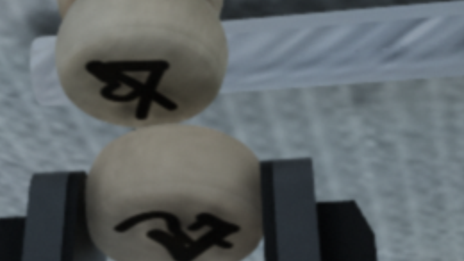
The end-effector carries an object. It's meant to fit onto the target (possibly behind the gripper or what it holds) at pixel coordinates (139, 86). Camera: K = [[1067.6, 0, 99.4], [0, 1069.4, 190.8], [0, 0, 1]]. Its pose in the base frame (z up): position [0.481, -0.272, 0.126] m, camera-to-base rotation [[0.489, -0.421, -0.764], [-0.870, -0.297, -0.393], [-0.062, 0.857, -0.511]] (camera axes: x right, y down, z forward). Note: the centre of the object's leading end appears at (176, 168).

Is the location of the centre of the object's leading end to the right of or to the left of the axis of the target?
Right

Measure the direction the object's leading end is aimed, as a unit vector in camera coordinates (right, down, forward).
[0.05, -0.85, 0.53]

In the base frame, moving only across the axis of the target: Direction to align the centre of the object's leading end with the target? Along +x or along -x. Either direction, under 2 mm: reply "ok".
ok

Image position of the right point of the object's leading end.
(262, 171)

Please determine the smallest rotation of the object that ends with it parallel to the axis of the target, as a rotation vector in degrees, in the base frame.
[0, -1, 0]

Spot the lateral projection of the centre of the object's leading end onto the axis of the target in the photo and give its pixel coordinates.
(135, 160)

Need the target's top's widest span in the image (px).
162

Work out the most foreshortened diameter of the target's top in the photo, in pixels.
97

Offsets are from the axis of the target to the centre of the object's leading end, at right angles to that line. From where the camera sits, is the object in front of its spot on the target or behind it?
behind

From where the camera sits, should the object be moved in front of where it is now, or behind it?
in front

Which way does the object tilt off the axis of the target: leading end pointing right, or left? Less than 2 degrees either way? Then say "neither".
neither

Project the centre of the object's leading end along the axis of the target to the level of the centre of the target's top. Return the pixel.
(178, 94)

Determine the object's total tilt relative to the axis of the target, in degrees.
1
